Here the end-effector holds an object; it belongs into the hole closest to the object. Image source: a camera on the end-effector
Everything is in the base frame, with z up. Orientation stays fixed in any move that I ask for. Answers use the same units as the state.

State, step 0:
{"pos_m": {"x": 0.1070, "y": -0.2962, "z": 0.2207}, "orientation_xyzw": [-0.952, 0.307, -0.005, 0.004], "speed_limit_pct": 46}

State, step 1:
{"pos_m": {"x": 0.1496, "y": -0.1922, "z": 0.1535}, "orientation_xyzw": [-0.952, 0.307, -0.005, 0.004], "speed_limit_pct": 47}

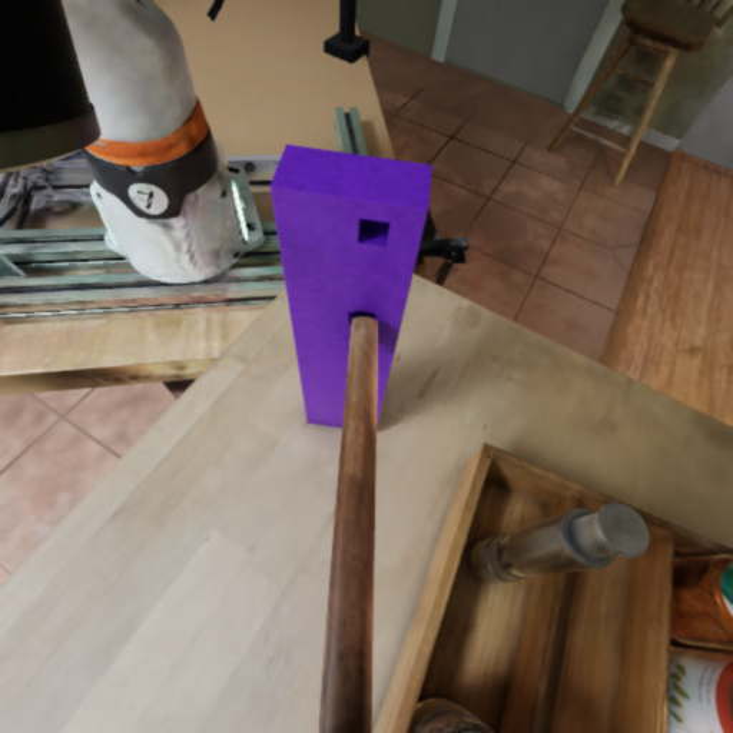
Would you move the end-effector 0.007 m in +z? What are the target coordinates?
{"x": 0.1496, "y": -0.1922, "z": 0.1605}
